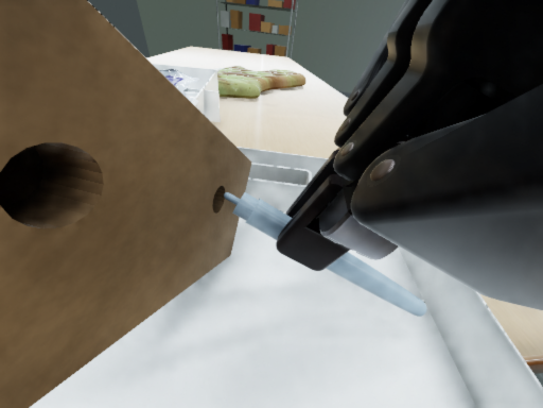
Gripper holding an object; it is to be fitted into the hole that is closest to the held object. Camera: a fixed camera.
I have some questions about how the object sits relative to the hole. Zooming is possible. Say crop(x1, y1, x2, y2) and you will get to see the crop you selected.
crop(190, 140, 320, 270)
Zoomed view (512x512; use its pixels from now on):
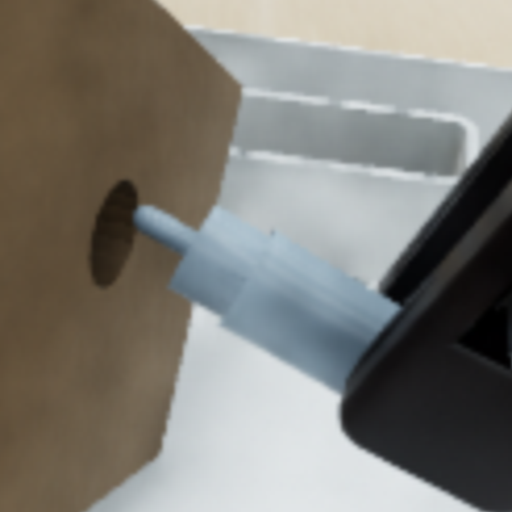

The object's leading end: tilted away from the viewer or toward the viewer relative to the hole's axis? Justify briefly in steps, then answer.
If it were straight, the object would be seen about 69° from end-on
It's seen about 83° from end-on
Its tail end leans 83 - 69 = 14° away from the viewer, so its leading end points toward the viewer
So: toward

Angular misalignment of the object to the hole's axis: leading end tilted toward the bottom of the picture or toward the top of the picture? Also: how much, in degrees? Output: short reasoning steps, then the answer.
Leading end at [134, 211]
20 mm back along its center line: [305, 313]
If it were straight, that would be at [327, 257]
The difference has a component of 60.2 px toward the bottom of the picture
At about 10.07 px/mm, that's 60.2 / 10.07 = 6.0 mm
Its tail end leans asin(6.0 / 20) = 17° that way, so its leading end points toward the top of the picture
So: up, 17°

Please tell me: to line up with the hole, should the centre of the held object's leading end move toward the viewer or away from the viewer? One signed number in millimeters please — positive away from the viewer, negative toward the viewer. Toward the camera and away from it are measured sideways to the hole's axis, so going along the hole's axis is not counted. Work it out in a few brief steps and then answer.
Leading end at [134, 211], hole at [115, 234]
Gap along the axis ≈ 1.1 mm
Pushed straight in, it lands at [124, 209]
Its miss has a component of 2.6 px away from the viewer
Scale that way ≈ 3.8 px/mm
Offset = 2.6 / 3.8 = 0.7 mm
So: -0.7

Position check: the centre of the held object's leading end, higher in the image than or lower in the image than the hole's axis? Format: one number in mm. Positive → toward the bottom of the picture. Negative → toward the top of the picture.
-2.6

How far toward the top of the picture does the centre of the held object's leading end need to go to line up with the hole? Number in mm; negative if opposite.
-2.6

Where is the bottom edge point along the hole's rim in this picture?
[102, 288]

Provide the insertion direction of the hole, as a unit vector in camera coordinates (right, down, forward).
[-0.97, -0.23, 0.12]

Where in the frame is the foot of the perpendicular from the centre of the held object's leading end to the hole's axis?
[126, 236]
